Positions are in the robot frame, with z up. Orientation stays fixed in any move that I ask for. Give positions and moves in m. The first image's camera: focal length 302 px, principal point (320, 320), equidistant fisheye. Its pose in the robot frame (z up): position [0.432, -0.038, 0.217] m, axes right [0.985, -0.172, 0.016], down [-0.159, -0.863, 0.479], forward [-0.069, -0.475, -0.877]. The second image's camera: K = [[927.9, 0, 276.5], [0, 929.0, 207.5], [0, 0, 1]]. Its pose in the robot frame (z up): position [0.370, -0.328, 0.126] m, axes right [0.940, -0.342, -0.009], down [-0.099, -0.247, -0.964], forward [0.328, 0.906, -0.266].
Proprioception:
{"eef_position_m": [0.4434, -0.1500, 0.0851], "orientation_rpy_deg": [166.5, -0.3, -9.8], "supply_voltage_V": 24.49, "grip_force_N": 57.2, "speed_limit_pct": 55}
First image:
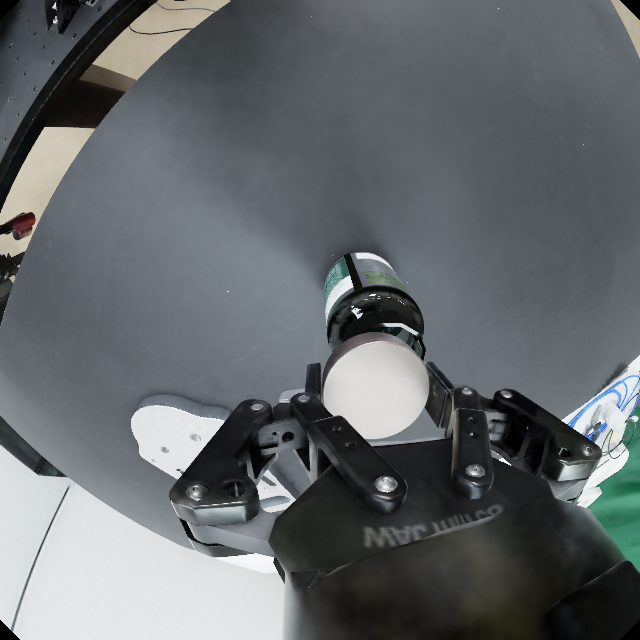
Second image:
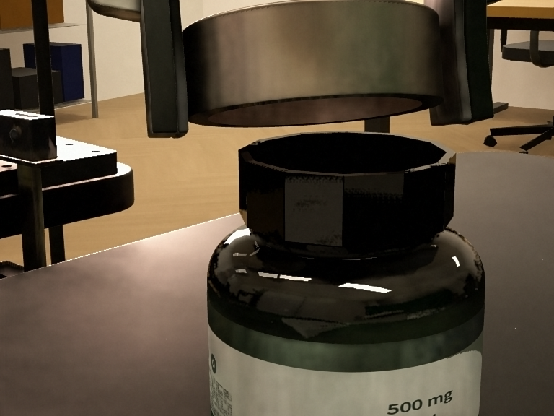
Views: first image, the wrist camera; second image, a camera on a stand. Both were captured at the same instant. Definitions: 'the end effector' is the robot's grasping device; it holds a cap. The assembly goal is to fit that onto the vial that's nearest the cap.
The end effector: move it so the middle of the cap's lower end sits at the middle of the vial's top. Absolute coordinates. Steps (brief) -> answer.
Now at [0.4434, -0.1500, 0.0851]
Move by [0.0096, 0.0047, -0.0099]
x: 0.4434 + 0.0096 = 0.4530
y: -0.1500 + 0.0047 = -0.1453
z: 0.0851 - 0.0099 = 0.0752
Answer: [0.4530, -0.1453, 0.0752]

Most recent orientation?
[166.5, -0.3, -9.8]
